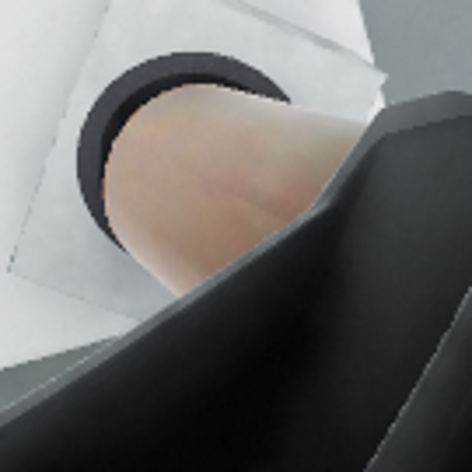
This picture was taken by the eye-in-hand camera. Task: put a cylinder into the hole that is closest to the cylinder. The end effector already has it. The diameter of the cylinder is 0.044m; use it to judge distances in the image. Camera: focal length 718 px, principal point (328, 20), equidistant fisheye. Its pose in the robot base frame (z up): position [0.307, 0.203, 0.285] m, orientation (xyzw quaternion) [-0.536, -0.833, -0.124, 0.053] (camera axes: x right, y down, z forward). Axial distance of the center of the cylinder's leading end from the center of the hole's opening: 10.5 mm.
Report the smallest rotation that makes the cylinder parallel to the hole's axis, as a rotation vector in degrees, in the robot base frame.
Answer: [18, 15, 0]

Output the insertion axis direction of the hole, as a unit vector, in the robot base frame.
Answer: [0.00, 0.00, -1.00]

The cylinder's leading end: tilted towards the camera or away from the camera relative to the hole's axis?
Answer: away

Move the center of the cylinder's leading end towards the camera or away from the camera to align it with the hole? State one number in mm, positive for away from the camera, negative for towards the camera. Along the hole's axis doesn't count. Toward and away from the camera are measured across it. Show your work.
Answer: Leading end at (197, 182), hole at (193, 167)
Gap along the axis ≈ 10.5 mm
Pushed straight in, it lands at (195, 165)
Its miss has a component of 1.5 px towards the camera
Scale that way ≈ 3.96 px/mm
Offset = 1.5 / 3.96 = 0.4 mm
Final answer: +0.4

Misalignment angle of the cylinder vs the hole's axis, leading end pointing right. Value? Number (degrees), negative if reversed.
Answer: -23
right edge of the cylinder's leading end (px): (281, 160)
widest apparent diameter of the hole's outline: 192 px
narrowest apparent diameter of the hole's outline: 180 px
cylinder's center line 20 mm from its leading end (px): (240, 205)
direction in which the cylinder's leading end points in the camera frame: [-0.58, -0.04, 0.81]
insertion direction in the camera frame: [-0.22, -0.15, 0.96]
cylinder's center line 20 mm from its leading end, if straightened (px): (202, 218)
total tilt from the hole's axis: 23°
